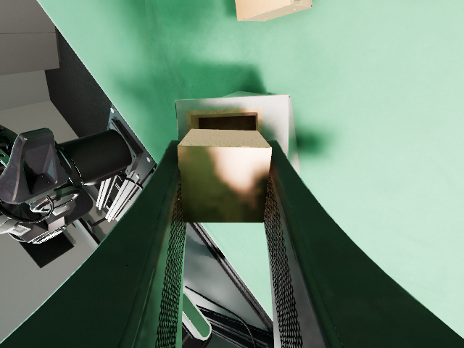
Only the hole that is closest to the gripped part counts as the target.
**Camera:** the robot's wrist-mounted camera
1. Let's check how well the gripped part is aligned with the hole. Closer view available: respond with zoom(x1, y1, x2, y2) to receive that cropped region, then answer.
zoom(170, 90, 350, 270)
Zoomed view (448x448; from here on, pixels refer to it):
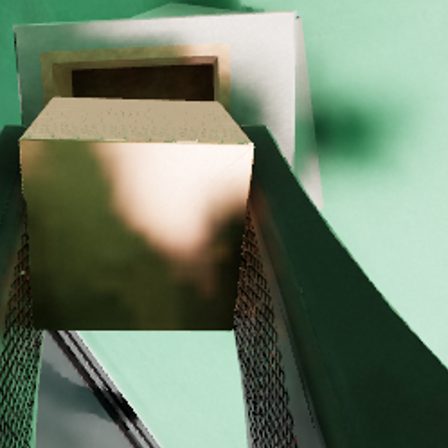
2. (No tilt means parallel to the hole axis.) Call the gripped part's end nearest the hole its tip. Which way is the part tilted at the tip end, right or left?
Left
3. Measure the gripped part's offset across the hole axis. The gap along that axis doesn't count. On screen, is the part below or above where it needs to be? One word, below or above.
below
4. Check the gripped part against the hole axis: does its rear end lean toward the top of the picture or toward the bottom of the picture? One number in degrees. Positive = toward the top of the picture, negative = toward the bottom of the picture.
-12
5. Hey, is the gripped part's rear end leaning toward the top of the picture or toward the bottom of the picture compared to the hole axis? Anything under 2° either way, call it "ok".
down
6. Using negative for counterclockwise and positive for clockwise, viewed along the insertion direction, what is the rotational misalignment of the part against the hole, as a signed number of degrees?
+4°
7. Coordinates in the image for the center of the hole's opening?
(137, 140)
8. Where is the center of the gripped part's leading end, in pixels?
(135, 175)
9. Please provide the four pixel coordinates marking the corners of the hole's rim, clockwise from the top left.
(51, 62), (218, 55), (220, 216), (63, 220)
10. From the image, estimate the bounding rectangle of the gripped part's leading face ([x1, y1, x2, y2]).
[52, 96, 219, 245]
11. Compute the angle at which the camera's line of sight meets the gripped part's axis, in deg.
19
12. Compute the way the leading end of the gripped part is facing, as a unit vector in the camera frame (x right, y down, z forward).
[-0.04, -0.39, 0.92]
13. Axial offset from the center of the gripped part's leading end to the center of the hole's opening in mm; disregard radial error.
Can't tell exactly when looking along the axis: about 0 to 12 mm. A side view would help.
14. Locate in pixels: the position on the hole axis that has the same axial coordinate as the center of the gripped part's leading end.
(134, 143)
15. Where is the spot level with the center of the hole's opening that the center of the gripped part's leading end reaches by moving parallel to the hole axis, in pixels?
(138, 171)
